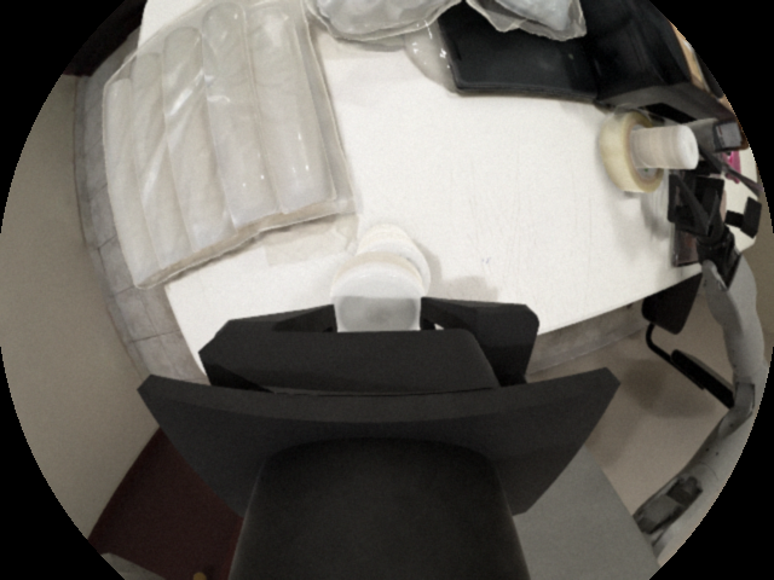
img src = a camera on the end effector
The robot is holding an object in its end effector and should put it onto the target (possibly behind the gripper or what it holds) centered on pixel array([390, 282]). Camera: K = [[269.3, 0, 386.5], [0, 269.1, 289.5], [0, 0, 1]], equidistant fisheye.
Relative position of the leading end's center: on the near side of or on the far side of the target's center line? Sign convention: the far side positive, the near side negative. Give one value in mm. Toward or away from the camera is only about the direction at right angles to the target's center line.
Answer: 1.5
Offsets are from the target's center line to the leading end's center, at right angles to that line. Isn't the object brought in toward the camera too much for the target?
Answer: No
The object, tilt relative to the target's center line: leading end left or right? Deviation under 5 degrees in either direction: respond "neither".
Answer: neither
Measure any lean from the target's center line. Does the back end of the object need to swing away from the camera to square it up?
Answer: No
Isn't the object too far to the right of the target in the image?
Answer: No
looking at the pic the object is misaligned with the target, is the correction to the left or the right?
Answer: to the right
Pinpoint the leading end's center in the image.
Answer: [377, 292]
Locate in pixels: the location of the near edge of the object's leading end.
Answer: [373, 250]
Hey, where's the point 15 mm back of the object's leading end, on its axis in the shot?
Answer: [377, 307]
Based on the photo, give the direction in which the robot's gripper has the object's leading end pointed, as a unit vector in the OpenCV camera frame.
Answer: [-0.03, -0.56, 0.83]
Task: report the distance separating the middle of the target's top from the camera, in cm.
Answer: 17.0 cm
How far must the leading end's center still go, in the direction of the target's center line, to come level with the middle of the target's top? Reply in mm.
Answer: Unclear at this size: roughly 11 to 29 mm. A closer look would settle it.
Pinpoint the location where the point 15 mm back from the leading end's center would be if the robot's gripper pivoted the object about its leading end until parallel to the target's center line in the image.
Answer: [377, 301]
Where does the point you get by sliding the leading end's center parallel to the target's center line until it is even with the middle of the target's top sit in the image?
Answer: [377, 285]
